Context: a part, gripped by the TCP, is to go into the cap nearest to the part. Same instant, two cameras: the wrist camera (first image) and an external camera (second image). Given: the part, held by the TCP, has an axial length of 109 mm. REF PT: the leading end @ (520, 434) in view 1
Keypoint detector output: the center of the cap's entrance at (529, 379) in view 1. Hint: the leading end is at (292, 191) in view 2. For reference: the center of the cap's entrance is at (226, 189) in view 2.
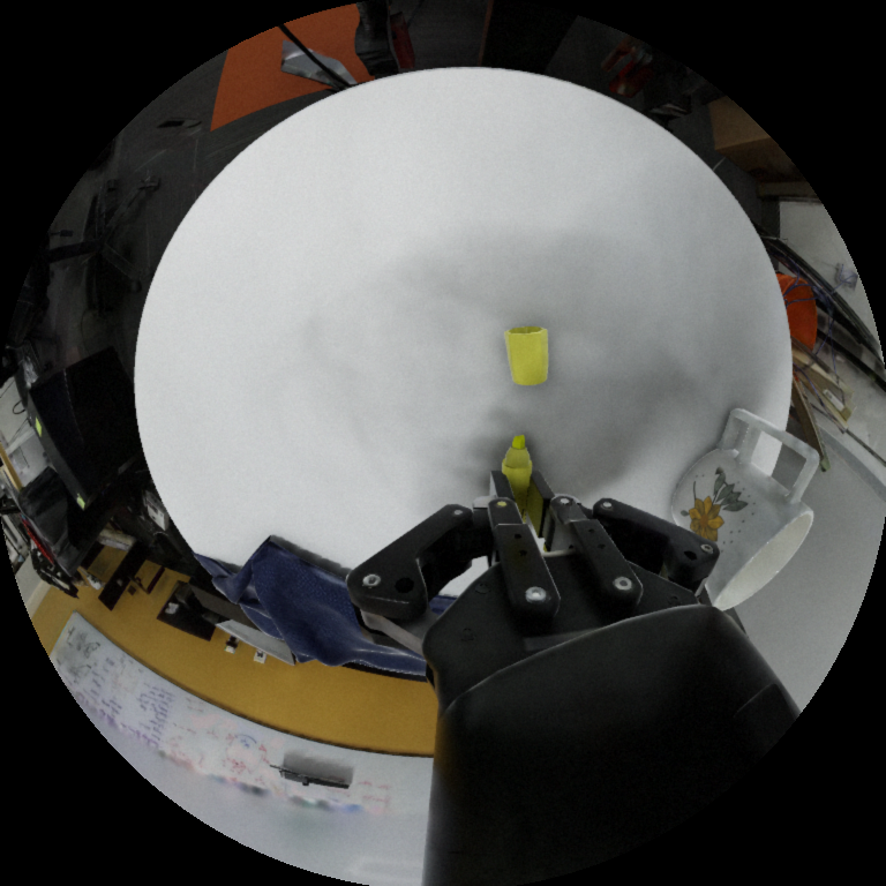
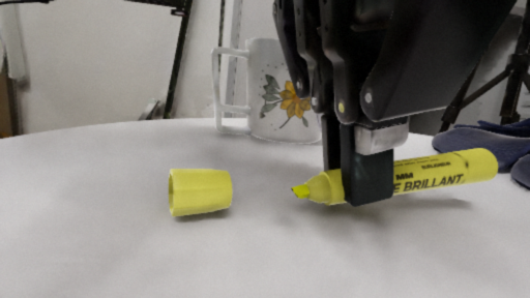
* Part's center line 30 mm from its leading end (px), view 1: (516, 485)
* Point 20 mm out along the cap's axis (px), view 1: (532, 417)
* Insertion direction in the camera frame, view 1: [-0.18, -0.85, -0.50]
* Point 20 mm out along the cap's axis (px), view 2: (268, 186)
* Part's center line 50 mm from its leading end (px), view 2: (387, 177)
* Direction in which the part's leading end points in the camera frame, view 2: [-0.96, 0.11, -0.24]
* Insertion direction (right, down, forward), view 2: [-0.91, 0.01, -0.41]
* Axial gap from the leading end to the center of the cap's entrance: 29 mm
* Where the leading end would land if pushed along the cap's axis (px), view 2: (231, 196)
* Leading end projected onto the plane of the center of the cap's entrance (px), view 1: (515, 380)
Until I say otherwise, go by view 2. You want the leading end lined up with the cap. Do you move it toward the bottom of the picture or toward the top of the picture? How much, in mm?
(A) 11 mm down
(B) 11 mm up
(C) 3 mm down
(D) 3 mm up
D
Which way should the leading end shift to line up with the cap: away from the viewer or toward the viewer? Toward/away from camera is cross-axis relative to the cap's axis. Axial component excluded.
Away
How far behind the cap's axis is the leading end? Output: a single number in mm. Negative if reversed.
-6
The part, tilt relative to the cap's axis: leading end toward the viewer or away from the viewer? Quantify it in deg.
Away, 11 deg
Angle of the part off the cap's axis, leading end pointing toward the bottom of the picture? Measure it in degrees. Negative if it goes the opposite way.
4
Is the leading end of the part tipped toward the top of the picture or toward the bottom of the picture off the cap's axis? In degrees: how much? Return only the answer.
Down, 4 deg
